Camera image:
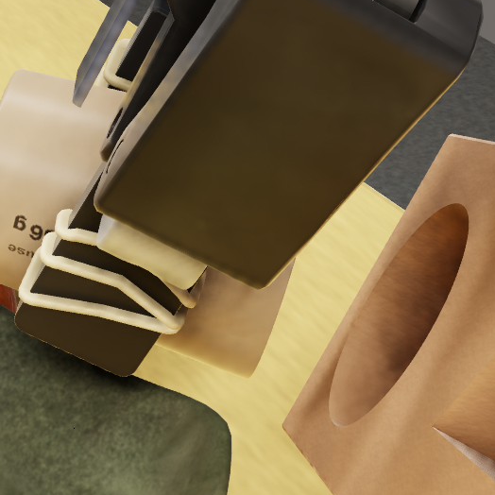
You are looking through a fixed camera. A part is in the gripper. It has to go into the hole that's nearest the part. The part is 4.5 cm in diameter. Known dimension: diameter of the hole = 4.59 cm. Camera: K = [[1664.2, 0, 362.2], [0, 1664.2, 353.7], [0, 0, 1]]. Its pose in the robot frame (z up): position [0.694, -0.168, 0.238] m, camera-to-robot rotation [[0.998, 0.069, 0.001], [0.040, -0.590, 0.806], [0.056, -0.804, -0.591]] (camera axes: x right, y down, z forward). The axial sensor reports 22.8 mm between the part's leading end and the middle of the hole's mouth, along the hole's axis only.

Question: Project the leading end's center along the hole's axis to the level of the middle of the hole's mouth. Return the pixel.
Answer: [390, 319]

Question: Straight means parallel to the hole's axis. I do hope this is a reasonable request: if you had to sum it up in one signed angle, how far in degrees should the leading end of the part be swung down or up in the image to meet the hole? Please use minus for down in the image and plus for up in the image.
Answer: -13°

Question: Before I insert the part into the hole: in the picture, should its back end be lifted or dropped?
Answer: Lifted

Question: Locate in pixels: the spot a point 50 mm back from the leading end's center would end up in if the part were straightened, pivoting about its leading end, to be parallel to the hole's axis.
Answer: [33, 116]

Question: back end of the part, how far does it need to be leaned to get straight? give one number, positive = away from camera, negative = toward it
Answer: -7°

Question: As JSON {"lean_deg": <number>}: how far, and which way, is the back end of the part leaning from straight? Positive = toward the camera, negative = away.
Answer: {"lean_deg": -7}

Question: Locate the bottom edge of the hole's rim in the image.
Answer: [333, 423]

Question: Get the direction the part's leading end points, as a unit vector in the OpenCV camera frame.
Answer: [0.95, 0.28, 0.15]

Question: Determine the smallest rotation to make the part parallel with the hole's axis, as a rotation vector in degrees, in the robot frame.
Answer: [0, 14, -1]

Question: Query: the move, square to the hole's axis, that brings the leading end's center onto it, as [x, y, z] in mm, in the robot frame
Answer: [0.9, -0.5, 1.6]

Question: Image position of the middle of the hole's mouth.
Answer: [396, 313]

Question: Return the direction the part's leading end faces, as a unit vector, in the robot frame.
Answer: [0.97, -0.01, -0.26]

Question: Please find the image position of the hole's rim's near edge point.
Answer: [429, 332]

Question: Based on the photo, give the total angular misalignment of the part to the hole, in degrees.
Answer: 14°
